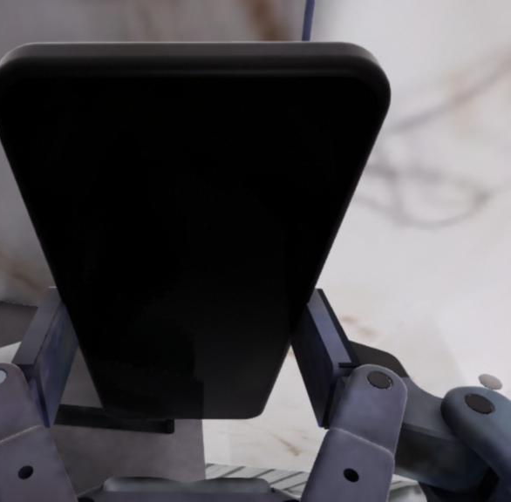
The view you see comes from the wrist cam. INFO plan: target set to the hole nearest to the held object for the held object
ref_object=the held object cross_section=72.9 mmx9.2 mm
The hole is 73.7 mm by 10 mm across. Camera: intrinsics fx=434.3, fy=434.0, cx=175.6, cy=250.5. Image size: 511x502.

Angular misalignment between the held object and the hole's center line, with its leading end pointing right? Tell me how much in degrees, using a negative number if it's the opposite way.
+20
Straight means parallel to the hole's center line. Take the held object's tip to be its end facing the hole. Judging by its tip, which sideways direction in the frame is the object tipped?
Right
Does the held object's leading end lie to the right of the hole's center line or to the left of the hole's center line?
right
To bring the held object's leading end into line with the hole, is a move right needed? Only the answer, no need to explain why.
no
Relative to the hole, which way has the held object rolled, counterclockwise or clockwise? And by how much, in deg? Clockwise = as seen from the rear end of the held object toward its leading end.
2 degrees clockwise
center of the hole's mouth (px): (105, 418)
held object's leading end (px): (183, 410)
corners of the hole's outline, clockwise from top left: (30, 400), (174, 415), (174, 434), (26, 421)
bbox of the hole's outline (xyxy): [26, 400, 174, 434]
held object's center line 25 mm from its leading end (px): (183, 390)
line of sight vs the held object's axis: 19 degrees
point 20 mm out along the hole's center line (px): (114, 403)
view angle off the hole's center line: 22 degrees
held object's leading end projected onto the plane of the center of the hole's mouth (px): (165, 427)
